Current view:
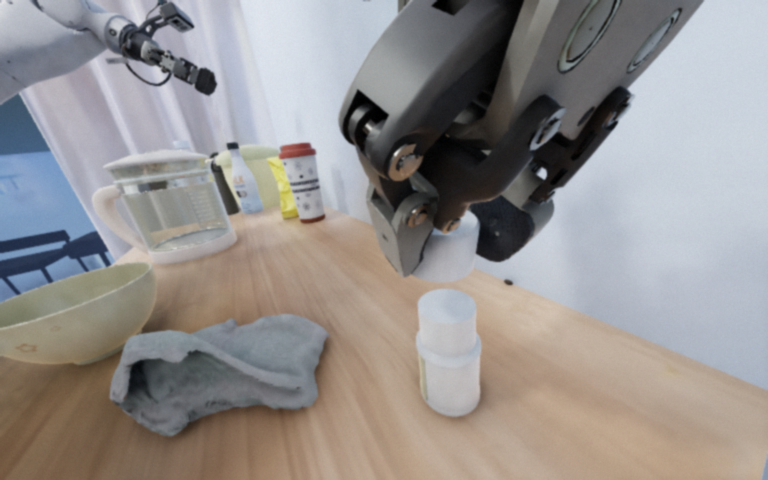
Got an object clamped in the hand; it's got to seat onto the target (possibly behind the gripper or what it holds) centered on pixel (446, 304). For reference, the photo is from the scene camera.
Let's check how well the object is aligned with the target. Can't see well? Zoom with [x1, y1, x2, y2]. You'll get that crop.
[380, 190, 530, 340]
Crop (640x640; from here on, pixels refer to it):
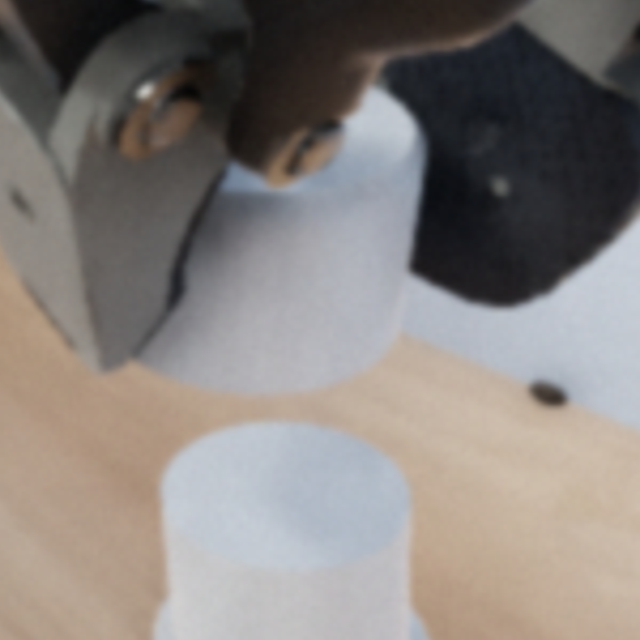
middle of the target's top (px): (282, 488)
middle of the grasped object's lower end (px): (242, 298)
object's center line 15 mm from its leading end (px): (248, 190)
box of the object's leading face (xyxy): [92, 223, 400, 395]
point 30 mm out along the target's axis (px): (274, 284)
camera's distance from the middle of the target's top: 14.7 cm
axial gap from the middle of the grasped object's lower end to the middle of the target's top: 0.0290 m
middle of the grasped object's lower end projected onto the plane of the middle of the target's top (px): (252, 495)
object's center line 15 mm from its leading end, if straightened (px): (236, 183)
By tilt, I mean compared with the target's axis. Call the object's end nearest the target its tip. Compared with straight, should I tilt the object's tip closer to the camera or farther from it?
Closer to the camera.
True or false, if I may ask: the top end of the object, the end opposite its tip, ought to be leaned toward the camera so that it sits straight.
False
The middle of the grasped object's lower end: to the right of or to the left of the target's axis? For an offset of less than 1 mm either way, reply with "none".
left
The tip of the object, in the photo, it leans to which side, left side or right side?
left
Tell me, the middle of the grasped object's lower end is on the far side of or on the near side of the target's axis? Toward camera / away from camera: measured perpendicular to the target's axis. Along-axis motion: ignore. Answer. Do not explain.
near side
